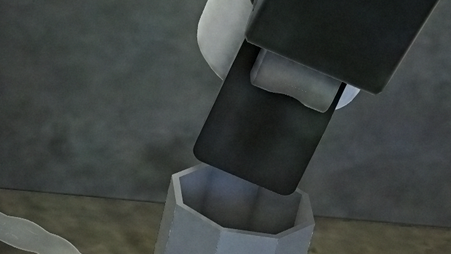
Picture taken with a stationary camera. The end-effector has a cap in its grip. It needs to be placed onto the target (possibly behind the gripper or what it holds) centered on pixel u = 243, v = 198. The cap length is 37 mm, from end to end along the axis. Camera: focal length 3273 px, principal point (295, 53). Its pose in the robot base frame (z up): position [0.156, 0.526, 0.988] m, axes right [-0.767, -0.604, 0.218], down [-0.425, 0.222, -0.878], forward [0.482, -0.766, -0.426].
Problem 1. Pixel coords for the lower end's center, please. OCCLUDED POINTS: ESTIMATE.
(276, 62)

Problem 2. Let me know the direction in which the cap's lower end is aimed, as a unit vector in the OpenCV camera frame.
[-0.33, 0.78, 0.53]

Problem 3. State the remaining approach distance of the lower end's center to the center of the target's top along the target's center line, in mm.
26.8 mm

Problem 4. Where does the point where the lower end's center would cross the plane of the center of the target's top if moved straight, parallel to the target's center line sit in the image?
(247, 180)

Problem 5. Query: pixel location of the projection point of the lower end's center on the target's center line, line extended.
(272, 79)

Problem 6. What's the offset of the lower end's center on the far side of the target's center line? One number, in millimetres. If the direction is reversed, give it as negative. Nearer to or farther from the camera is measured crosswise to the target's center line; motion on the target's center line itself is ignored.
8.2

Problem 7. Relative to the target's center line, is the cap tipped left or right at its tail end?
Right

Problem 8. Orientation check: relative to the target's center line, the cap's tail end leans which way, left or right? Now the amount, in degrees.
Right, 7.8°

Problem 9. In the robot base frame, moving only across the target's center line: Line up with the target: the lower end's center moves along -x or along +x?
-x

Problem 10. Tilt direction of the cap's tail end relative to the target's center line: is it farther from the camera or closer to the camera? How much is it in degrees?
Closer, 6.9°

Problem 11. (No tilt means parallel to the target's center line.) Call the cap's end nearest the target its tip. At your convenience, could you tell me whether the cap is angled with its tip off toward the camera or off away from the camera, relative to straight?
Away

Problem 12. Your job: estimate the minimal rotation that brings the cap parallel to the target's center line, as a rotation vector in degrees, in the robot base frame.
[2, 10, 0]

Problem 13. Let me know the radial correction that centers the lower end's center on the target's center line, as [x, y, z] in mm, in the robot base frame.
[-4.4, 6.9, 0.0]

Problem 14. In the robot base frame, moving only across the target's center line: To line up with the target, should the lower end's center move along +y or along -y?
+y
